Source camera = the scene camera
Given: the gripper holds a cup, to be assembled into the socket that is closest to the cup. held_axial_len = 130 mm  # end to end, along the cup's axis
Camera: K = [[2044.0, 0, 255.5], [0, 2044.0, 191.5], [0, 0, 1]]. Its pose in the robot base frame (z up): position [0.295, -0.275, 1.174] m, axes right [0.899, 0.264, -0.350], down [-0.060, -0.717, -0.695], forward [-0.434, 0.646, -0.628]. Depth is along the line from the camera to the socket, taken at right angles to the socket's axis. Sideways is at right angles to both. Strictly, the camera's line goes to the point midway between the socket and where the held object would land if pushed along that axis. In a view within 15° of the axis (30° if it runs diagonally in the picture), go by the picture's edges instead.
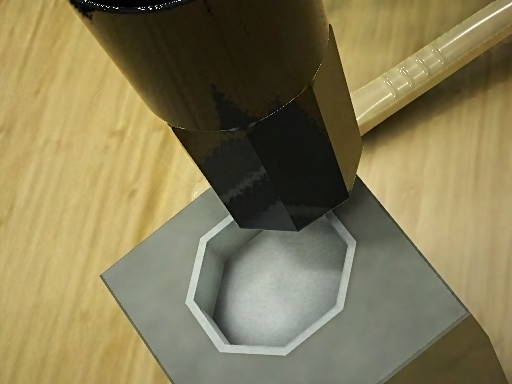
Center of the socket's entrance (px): (269,272)
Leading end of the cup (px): (288,171)
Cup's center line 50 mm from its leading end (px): (245,80)
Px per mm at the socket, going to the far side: 2.4
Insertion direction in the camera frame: [0.39, 0.45, 0.80]
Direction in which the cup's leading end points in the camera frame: [0.29, 0.57, 0.77]
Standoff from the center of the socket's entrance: 9.2 mm
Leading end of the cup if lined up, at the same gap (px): (259,261)
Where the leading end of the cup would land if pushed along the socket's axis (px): (298,183)
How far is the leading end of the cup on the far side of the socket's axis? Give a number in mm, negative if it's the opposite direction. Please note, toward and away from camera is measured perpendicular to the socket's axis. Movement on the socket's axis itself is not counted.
20.4
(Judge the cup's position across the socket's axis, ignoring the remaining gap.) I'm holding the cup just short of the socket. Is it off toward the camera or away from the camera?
It's off away from the camera.
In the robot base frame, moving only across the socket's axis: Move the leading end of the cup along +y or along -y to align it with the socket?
-y
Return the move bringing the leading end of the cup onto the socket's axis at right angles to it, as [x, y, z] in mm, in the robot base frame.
[-5.4, -32.1, -9.8]
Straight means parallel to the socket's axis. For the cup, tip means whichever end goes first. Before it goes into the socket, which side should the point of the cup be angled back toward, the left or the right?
It should be angled back toward the right.
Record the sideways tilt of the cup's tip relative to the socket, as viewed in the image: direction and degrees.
Left, 9°
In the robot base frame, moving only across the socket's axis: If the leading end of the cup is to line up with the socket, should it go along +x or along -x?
-x
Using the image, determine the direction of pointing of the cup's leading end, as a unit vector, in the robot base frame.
[-0.11, 0.16, -0.98]
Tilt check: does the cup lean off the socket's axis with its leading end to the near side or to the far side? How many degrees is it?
Near side, 3°
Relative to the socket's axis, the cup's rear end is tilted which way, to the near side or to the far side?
Far side
